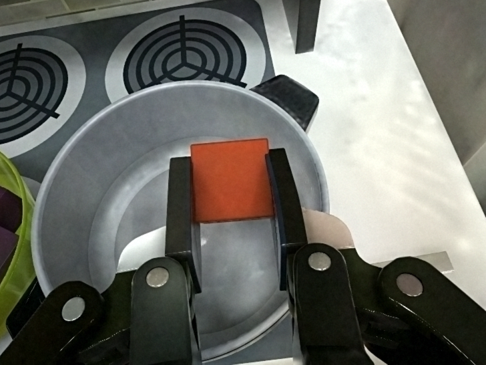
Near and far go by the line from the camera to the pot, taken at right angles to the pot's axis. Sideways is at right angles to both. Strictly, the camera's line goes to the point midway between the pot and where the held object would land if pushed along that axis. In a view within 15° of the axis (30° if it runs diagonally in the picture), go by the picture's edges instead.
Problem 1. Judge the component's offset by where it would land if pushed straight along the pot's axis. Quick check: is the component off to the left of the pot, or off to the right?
It's off to the right.

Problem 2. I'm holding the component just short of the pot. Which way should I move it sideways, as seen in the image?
Left.

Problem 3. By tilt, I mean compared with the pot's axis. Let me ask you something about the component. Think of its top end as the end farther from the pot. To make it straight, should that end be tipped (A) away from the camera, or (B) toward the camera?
A

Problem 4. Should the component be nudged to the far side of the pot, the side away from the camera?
Yes

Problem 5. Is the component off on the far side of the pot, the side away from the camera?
No

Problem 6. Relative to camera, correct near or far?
Far
